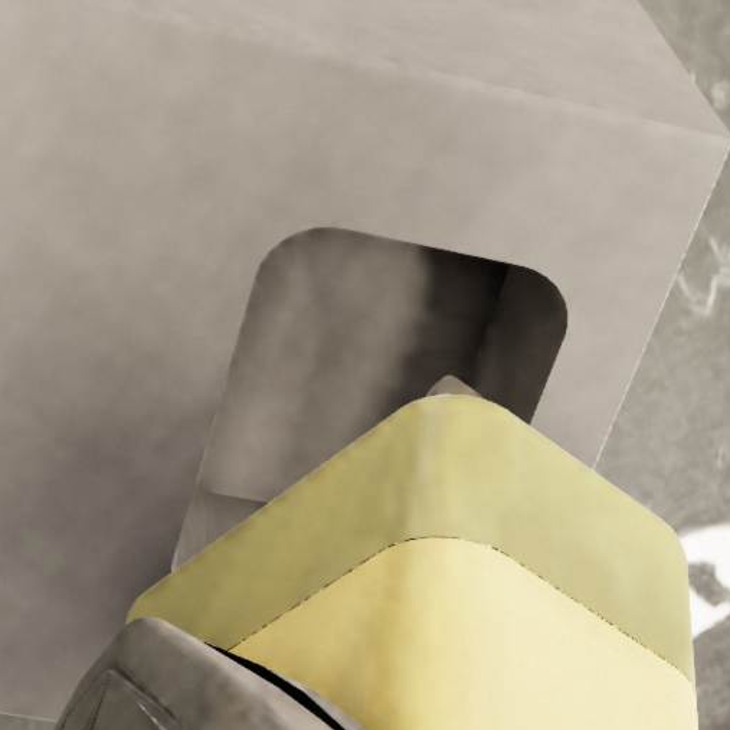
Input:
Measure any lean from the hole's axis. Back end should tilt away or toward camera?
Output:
toward
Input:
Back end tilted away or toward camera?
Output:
away
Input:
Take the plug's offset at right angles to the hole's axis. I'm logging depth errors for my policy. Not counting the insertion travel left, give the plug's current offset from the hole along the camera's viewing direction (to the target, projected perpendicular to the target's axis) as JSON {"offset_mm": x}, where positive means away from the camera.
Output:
{"offset_mm": -6.1}
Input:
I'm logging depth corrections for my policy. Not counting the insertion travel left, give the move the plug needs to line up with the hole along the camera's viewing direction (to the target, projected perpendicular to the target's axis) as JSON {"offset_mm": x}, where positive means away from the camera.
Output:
{"offset_mm": 6.1}
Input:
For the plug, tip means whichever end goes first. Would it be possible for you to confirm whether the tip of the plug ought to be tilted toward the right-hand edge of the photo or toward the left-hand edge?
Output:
It ought to be tilted toward the left-hand edge.
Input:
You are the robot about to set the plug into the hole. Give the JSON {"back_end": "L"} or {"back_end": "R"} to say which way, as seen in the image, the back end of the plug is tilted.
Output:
{"back_end": "L"}
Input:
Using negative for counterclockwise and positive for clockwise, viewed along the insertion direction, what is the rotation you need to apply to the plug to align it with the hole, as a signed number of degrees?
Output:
-25°
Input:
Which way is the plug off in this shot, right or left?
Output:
It's off to the right.
